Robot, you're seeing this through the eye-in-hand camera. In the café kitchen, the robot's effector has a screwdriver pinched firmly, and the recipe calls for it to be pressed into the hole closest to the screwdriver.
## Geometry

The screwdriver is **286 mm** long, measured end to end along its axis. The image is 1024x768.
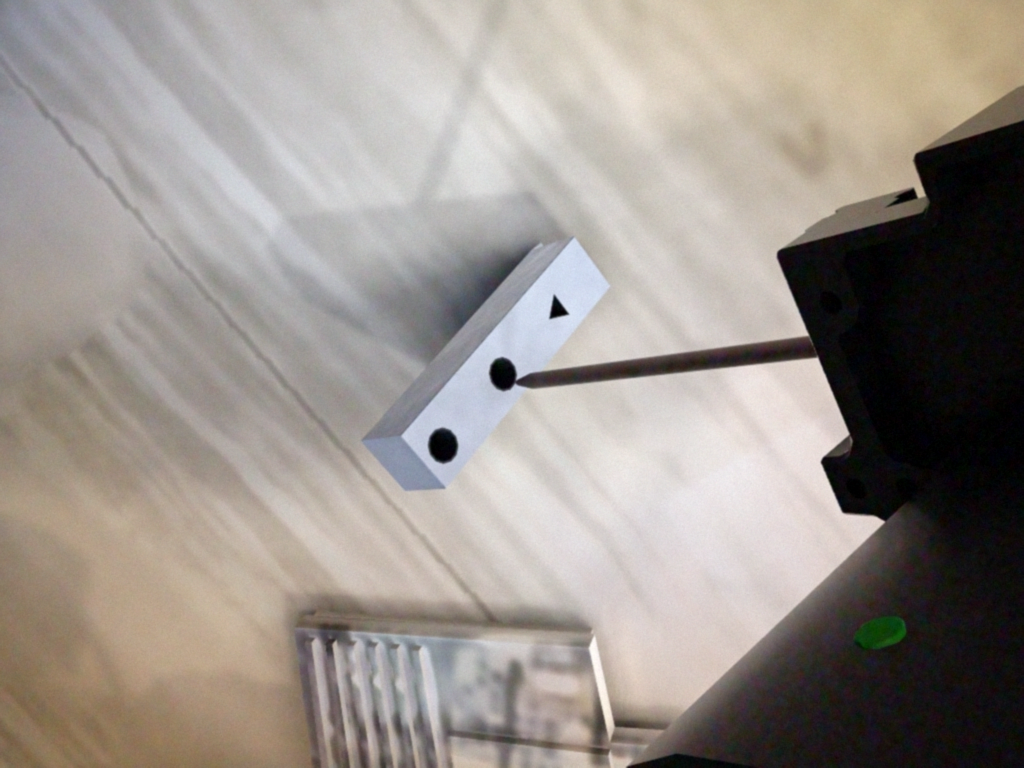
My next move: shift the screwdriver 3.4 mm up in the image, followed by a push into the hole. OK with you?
No. Swing the screwdriver's tail end 4 deg away from the camera, pivoting on its leading end. Then make that move, and slide it straight in.
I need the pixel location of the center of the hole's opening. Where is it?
(503, 374)
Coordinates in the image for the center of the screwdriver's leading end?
(516, 382)
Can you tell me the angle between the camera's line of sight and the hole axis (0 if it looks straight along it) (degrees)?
36 deg
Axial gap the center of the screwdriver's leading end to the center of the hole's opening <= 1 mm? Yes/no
no
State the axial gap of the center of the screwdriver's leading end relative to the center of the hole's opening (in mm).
6.5 mm
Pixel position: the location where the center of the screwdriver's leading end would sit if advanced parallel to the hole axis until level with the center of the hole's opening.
(504, 385)
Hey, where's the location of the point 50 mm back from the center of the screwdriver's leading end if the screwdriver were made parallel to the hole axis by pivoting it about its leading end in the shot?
(628, 362)
